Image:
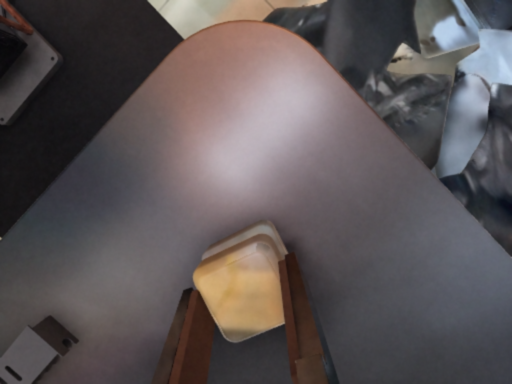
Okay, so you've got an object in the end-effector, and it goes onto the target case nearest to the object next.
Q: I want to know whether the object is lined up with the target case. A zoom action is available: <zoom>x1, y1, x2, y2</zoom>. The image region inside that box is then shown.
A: <zoom>200, 170, 380, 350</zoom>
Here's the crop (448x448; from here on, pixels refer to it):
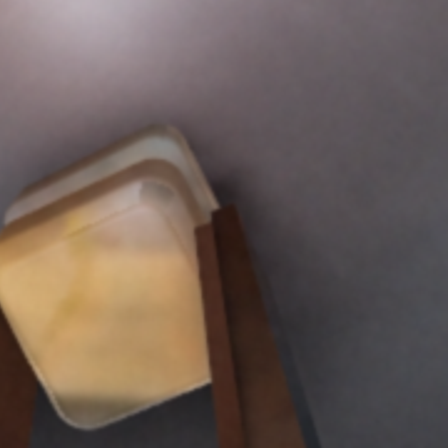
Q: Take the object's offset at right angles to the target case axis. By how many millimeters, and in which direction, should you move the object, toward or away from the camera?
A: 1.7 mm toward the camera
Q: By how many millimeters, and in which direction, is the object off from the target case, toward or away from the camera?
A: 1.7 mm away from the camera
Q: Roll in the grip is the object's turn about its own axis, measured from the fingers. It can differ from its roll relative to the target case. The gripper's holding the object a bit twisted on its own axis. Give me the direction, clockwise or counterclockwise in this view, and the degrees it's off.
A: Counterclockwise, 5.3°
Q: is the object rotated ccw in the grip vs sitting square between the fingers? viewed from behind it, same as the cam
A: yes
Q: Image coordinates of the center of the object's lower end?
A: (124, 278)
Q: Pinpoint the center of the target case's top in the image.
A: (124, 266)
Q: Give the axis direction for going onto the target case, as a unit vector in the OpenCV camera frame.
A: [0.08, -0.13, 0.99]
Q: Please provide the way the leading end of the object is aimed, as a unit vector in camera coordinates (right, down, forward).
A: [0.10, -0.16, 0.98]
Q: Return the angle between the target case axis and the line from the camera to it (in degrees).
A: 23.1
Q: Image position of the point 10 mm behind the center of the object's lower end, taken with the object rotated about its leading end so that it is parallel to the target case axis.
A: (118, 306)
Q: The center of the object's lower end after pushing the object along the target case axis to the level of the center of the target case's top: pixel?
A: (125, 276)
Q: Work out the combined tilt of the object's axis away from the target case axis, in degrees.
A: 1.9
